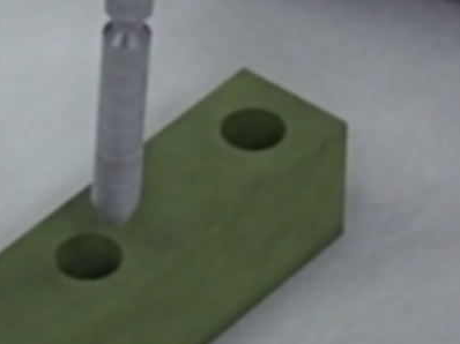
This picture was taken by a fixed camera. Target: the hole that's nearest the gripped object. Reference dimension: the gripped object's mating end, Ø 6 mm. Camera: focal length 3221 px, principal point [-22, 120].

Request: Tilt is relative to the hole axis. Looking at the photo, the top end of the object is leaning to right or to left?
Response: right
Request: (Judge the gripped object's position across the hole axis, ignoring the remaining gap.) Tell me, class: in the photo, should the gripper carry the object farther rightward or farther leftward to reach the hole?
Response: It should carry it farther leftward.
